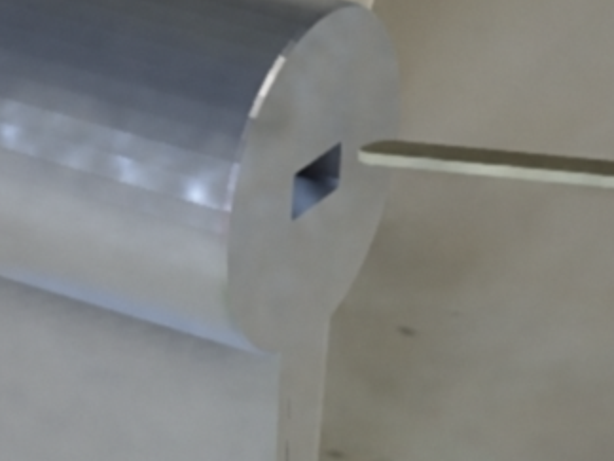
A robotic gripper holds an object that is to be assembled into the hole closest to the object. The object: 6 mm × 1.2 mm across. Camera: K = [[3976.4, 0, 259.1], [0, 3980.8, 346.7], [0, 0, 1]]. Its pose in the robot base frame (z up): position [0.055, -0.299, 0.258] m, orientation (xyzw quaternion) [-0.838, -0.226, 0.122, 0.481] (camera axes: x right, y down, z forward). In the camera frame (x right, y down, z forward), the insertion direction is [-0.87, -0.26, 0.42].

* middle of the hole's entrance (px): (316, 181)
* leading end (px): (365, 150)
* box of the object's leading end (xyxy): [350, 138, 380, 162]
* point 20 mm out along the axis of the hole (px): (494, 231)
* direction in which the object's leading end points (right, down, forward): [-0.85, -0.11, 0.51]
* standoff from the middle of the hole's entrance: 5.6 mm
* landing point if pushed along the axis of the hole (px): (316, 137)
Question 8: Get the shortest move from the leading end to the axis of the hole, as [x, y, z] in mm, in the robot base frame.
[0.0, 0.3, -5.1]
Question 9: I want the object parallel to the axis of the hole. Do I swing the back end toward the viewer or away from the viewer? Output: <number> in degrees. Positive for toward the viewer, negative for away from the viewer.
-5.9
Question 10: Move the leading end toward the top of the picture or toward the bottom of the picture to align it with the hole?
down
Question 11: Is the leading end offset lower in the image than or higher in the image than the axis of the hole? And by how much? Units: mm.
4.2 mm higher
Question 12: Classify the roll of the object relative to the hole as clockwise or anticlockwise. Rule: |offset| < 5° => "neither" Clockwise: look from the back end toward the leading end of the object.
clockwise
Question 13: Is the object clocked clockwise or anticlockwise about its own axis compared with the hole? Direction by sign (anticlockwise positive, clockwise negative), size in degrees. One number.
-7.8
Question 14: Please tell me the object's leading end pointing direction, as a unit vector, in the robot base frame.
[-0.98, 0.01, -0.18]
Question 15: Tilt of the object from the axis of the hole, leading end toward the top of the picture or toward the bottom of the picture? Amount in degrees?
8.5° down
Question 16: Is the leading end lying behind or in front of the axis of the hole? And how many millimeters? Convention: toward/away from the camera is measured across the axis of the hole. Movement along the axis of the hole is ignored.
2.9 mm in front
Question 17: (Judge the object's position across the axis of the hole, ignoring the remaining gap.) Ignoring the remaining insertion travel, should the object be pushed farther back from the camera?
Yes.
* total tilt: 10.4°
